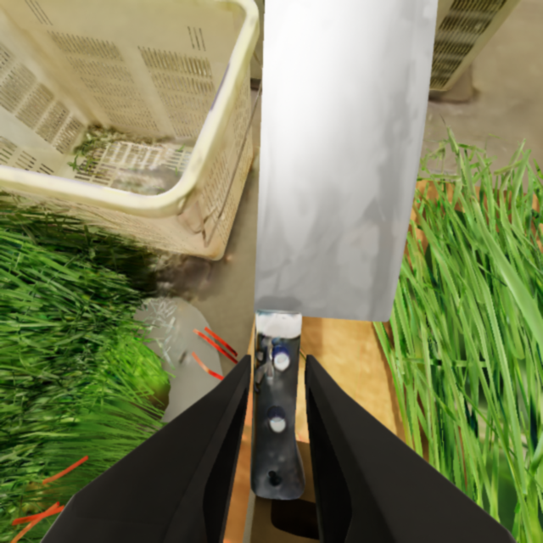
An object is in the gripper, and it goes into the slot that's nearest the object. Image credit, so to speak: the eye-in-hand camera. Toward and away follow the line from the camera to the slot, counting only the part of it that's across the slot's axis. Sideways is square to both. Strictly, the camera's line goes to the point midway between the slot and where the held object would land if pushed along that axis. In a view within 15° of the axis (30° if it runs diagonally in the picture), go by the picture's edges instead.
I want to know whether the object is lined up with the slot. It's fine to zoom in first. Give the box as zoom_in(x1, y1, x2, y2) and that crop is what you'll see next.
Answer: zoom_in(150, 223, 470, 543)
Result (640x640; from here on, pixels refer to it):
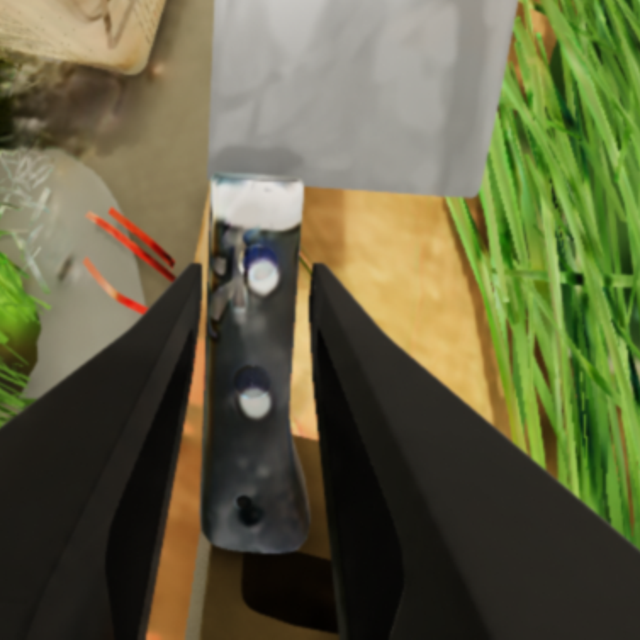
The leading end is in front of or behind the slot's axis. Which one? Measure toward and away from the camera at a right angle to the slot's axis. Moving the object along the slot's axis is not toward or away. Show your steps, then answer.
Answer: Leading end at (245, 535), slot at (303, 588)
Gap along the axis ≈ 1.4 mm
Pushed straight in, it lands at (244, 539)
Its miss has a component of 9.3 px away from the viewer
Scale that way ≈ 4.29 px/mm
Offset = 9.3 / 4.29 = 2.2 mm
Answer: behind
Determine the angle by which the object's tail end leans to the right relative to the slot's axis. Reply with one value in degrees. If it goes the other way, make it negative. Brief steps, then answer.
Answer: Leading end at (245, 535)
50 mm back along its center line: (271, 373)
If it were straight, that would be at (283, 377)
The difference has a component of 12.7 px to the left
At about 4.02 px/mm, that's 12.7 / 4.02 = 3.2 mm
Its tail end leans asin(3.2 / 50) = 4° that way, so its leading end points to the right
Answer: -4
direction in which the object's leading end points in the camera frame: [-0.14, 0.98, 0.13]
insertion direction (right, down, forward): [-0.20, 0.97, 0.14]
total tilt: 4°
